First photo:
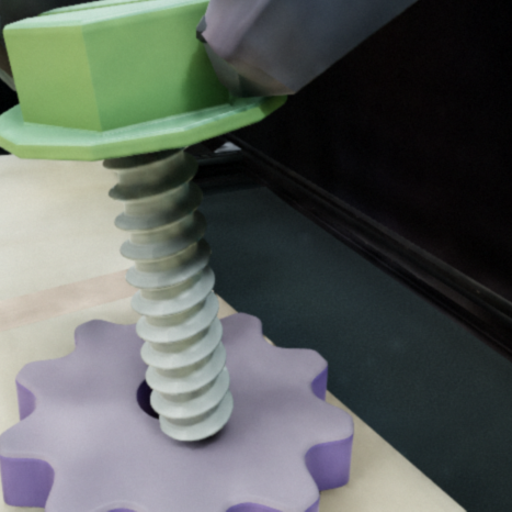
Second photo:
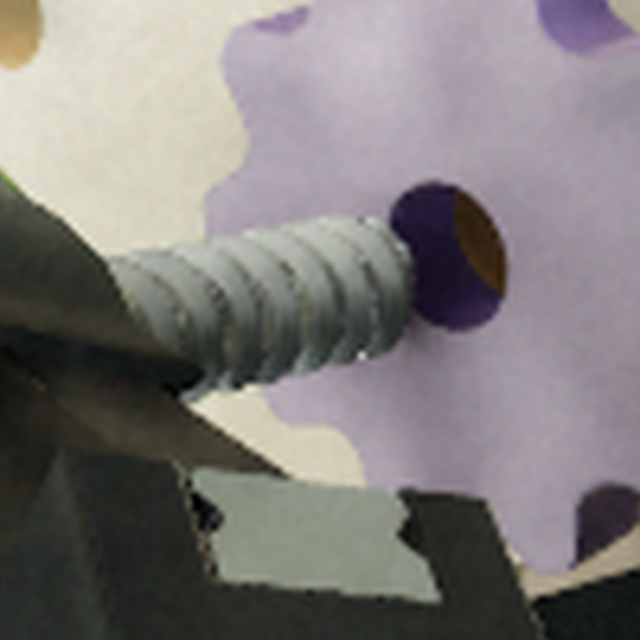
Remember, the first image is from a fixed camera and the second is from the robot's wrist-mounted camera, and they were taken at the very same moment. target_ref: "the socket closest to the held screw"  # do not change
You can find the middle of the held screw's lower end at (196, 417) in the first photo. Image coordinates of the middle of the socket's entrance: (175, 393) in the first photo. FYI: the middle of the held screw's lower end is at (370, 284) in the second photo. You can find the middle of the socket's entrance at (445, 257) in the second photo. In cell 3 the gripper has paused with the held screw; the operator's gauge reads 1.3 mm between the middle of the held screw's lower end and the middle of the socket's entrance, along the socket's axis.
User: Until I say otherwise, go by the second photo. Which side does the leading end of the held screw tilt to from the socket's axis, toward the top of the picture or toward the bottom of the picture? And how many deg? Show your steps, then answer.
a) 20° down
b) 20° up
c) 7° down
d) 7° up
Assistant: Leading end at (370, 284)
20 mm back along its center line: (191, 323)
If it were straight, that would be at (195, 359)
The difference has a component of 34.8 px toward the top of the picture
At about 13.56 px/mm, that's 34.8 / 13.56 = 2.6 mm
Its back end leans asin(2.6 / 20) = 7° that way, so its leading end points toward the bottom of the picture
Answer: c
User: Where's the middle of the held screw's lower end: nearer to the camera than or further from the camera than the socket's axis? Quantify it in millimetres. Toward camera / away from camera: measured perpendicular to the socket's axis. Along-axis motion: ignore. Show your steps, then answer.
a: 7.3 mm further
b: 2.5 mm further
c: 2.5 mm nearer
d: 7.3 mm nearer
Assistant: The second photo: leading end at (370, 284), socket at (445, 257)
The first photo: leading end at (196, 417), socket at (175, 393)
Let g be the gap along the axis, d the offset away from the second photo's camera, and s the offset downward in the second photo
s ≈ -0.4 mm
In the second photo it looks 6.3 mm out along the axis: 0.68 g + 0.74 d = 6.3
In the first photo it looks -3.2 mm out along the axis: 0.78 g - 0.56 d + 0.28 s = -3.2
Solving: g = 1.3 mm, d = 7.3 mm
Answer: a
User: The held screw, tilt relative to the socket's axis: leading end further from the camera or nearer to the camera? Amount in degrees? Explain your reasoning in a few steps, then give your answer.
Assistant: Leading end at (370, 284)
20 mm back along its center line: (191, 323)
If it were straight, that would be at (195, 359)
The difference has a component of 8.5 px nearer to the camera
At about 8.96 px/mm, that's 8.5 / 8.96 = 0.9 mm
Its back end leans asin(0.9 / 20) = 3° that way, so its leading end points further from the camera
Answer: Further, 3°
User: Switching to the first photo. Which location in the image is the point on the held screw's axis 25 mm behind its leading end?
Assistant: (169, 263)
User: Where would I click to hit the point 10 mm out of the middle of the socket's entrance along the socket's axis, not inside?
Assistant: (174, 337)
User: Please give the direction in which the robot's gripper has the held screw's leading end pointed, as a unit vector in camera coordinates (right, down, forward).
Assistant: [0.16, 0.93, 0.32]
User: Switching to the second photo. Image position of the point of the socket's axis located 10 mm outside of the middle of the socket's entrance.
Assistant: (362, 293)
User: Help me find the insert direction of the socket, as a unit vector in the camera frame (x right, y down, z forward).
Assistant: [0.70, -0.23, 0.67]
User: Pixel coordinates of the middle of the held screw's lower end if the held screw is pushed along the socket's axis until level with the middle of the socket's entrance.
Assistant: (380, 280)
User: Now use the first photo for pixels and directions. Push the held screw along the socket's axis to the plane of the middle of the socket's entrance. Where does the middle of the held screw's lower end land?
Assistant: (196, 424)
